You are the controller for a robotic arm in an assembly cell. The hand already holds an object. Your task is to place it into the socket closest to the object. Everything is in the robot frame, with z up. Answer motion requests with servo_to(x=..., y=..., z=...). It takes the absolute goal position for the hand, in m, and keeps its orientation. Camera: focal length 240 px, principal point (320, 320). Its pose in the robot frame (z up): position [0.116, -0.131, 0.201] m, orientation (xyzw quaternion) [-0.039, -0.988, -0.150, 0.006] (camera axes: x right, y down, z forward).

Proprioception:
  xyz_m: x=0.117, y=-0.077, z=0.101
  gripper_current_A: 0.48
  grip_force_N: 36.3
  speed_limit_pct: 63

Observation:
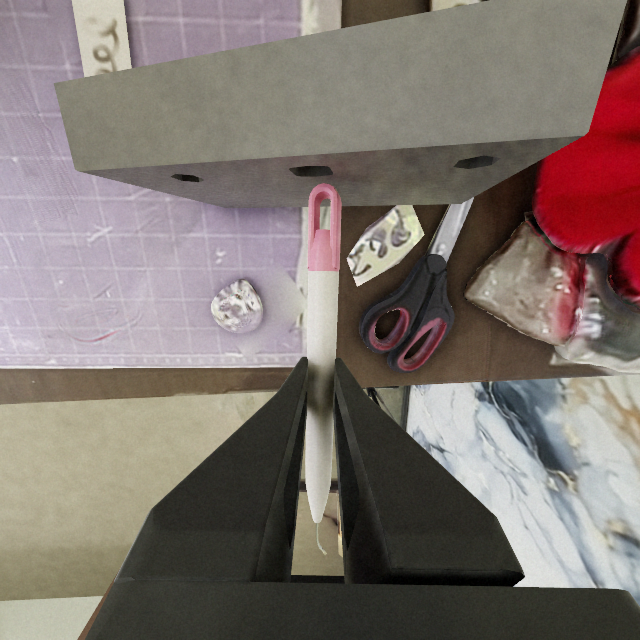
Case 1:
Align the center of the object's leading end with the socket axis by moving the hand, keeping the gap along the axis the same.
servo_to(x=0.122, y=-0.078, z=0.107)
